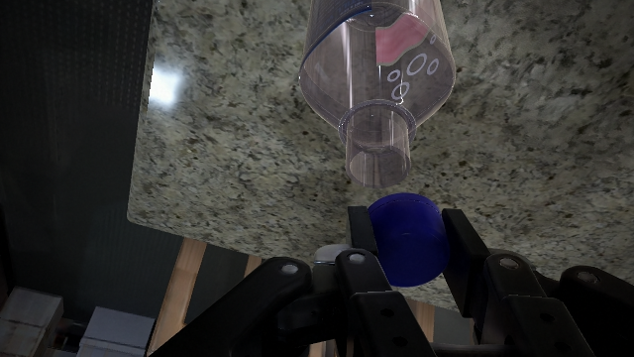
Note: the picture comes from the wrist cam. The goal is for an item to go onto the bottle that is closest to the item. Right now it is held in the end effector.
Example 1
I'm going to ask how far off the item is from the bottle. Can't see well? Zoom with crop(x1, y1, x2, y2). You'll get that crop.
crop(290, 120, 480, 310)
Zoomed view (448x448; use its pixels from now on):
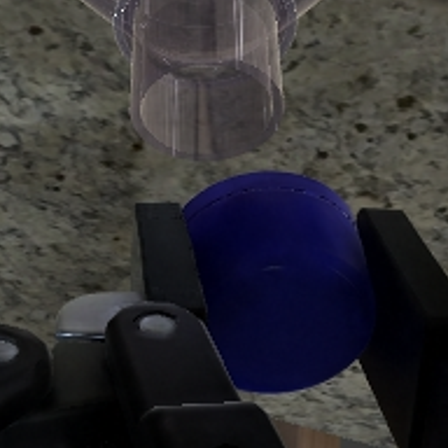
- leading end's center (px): x=261, y=244
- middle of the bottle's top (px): x=206, y=111
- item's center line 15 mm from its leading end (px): x=274, y=312
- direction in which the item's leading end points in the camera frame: [0.02, -0.59, 0.81]
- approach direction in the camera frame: [0.07, -0.75, 0.66]
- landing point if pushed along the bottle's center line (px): x=255, y=150
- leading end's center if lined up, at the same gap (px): x=208, y=206
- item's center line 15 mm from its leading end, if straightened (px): x=266, y=326
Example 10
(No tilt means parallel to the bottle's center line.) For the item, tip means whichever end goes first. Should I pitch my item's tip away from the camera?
No.
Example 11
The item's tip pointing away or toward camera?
away
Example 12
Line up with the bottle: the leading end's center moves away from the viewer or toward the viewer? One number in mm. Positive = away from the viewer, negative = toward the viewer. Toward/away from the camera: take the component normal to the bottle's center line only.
-10.2
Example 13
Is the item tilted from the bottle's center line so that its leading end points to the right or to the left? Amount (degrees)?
left, 4.6 degrees
